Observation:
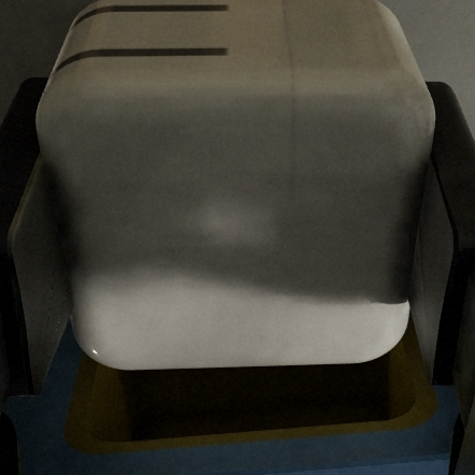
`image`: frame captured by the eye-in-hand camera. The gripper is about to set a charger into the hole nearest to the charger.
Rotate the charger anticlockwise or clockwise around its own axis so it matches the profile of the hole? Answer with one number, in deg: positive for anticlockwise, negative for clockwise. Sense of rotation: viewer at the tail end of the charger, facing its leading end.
0
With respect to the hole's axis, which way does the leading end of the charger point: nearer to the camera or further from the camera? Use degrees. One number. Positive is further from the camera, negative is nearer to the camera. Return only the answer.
4
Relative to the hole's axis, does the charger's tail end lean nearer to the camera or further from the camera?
nearer
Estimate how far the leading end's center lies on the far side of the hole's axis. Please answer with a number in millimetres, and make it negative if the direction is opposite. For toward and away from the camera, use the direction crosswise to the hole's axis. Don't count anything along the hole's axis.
0
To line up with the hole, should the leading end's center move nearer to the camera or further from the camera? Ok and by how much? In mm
0 mm
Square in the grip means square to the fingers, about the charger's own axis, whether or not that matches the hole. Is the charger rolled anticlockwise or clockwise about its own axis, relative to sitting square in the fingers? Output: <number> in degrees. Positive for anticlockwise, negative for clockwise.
1
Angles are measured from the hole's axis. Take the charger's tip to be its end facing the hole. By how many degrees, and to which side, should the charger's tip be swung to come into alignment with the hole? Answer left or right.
4 degrees, right
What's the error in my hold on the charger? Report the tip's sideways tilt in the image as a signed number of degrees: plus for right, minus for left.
-4°
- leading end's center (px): (242, 308)
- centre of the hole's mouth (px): (250, 354)
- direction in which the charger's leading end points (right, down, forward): [-0.01, 0.83, 0.55]
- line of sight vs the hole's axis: 48°
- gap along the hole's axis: 9 mm
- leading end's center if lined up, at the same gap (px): (245, 308)
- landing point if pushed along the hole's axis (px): (247, 354)
